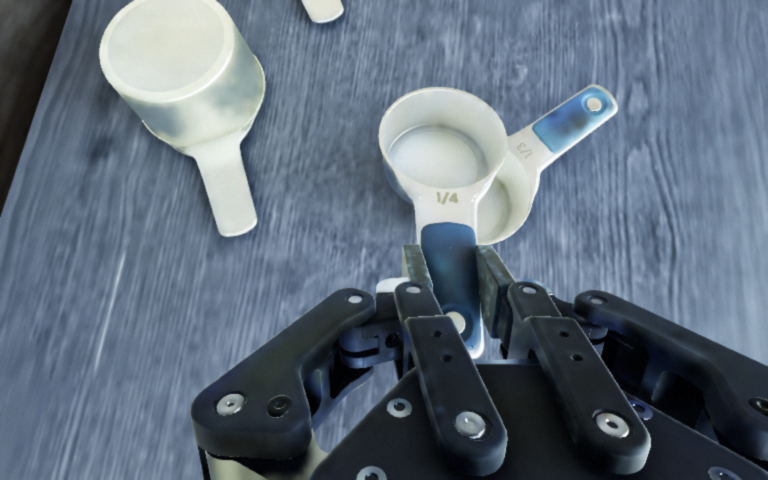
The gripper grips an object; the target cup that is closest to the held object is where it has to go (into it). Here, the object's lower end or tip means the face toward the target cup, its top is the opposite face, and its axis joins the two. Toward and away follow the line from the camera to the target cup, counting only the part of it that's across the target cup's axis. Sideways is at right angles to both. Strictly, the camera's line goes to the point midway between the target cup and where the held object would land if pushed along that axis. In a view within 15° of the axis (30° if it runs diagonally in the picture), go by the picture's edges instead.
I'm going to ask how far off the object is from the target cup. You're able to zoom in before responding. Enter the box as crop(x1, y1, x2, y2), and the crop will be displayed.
crop(200, 0, 570, 370)
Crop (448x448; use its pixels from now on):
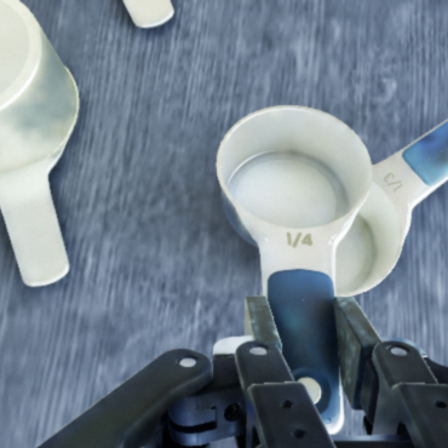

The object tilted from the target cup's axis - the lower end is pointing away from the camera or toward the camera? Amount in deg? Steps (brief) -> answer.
If it were straight, the object would be seen about 25° from end-on
It's seen about 35° from end-on
Its top leans 35 - 25 = 10° away from the camera, so its lower end points toward the camera
So: 10° toward

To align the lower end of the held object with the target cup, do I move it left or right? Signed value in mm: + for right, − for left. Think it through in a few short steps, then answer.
Lower end at (285, 201), target cup at (332, 228)
Gap along the axis ≈ 18.4 mm
Pushed straight in, it lands at (280, 217)
Its miss has a component of 52.2 px left
Scale that way ≈ 2.14 px/mm
Offset = 52.2 / 2.14 = 24.4 mm
So: +24.4

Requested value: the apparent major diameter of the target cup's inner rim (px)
135

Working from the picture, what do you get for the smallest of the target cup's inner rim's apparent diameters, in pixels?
125

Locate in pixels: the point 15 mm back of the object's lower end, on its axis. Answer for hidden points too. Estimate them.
(290, 179)

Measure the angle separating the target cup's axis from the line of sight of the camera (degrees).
24

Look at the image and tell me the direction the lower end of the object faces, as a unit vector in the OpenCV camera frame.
[-0.02, 0.41, 0.91]

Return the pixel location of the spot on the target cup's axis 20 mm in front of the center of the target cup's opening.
(343, 211)

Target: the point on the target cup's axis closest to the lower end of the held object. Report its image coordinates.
(342, 213)

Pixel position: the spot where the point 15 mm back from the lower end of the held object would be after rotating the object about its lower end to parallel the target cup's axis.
(289, 185)

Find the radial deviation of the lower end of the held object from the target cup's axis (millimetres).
24.9

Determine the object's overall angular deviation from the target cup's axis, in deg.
11
